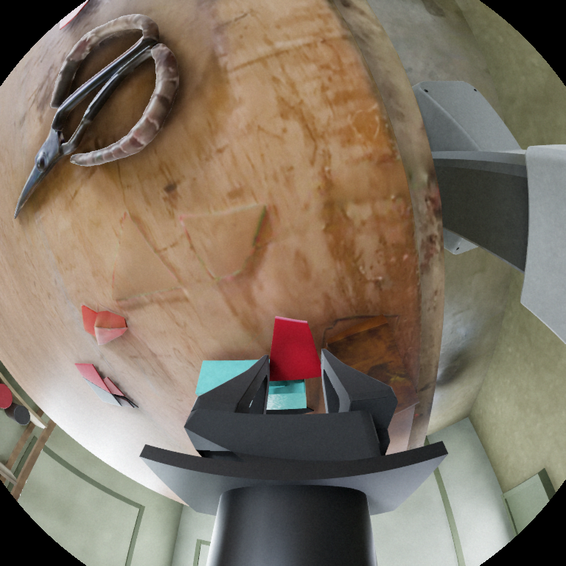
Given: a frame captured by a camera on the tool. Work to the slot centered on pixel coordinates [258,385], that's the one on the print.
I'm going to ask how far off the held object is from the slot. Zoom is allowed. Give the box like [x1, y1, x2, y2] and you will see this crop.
[220, 230, 440, 450]
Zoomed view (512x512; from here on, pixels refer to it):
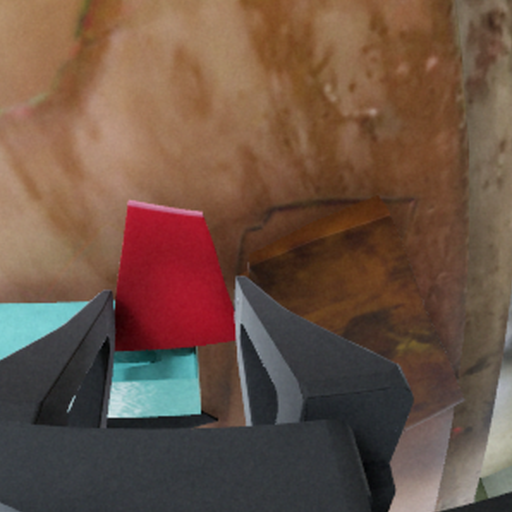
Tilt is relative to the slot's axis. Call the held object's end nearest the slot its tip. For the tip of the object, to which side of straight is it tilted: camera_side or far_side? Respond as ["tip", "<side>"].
["tip", "camera_side"]
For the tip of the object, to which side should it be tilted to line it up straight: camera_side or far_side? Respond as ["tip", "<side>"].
["tip", "far_side"]
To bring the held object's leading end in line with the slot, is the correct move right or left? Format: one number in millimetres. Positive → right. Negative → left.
-28.1
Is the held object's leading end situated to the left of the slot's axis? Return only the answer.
no
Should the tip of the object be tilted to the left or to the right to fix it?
The tip should be tilted to the right.
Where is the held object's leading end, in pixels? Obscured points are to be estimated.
[176, 347]
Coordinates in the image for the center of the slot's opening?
[88, 361]
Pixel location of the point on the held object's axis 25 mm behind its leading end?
[169, 282]
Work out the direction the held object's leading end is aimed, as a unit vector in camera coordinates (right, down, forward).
[0.11, 0.95, 0.28]
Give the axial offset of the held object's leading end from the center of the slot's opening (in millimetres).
4.4
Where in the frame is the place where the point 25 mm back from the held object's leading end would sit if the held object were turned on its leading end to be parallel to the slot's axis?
[170, 305]
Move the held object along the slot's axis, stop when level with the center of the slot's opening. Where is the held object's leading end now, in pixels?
[177, 353]
